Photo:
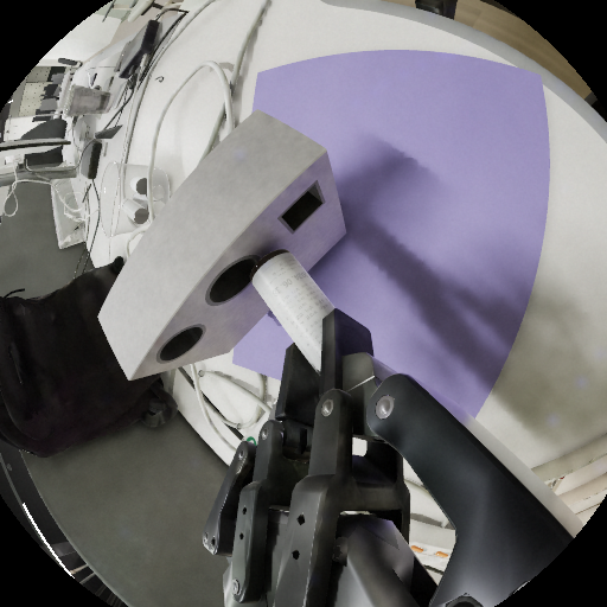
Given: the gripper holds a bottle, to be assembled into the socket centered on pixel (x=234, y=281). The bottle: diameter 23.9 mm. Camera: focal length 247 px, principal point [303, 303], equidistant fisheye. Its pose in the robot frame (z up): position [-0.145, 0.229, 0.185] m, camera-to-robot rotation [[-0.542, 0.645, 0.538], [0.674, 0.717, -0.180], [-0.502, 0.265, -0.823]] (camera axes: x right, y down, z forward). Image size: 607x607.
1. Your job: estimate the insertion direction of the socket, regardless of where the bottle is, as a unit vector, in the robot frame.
[0.00, -1.00, 0.00]

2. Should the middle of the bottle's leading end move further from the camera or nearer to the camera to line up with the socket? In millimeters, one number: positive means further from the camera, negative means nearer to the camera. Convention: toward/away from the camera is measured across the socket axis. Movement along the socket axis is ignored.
-5.4

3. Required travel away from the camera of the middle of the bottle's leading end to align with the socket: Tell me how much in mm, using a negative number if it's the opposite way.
-5.4

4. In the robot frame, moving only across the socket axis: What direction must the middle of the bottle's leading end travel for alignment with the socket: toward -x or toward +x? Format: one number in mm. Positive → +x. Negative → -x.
10.8

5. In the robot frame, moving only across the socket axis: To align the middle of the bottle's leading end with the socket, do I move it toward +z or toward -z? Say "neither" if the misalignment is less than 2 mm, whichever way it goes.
+z

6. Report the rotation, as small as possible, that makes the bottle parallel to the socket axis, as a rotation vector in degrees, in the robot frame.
[-5, 0, 3]

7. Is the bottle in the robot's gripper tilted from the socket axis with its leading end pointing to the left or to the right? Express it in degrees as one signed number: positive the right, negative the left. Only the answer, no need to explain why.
6

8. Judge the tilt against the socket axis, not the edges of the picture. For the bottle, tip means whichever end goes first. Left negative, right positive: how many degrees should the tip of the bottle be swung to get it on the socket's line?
-6°

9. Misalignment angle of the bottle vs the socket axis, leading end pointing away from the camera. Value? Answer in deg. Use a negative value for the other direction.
2

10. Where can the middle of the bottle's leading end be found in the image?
[268, 264]

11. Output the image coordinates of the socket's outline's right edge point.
[256, 261]

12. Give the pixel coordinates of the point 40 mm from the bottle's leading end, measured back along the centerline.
[318, 330]

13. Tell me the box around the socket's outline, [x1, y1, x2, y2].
[209, 258, 257, 302]

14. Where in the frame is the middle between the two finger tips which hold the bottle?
[326, 337]

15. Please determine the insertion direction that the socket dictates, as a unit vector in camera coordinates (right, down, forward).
[-0.67, -0.72, 0.18]

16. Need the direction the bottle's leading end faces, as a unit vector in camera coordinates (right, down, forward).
[-0.59, -0.77, 0.22]

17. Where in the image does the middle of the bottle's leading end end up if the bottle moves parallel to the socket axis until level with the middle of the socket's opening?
[264, 260]
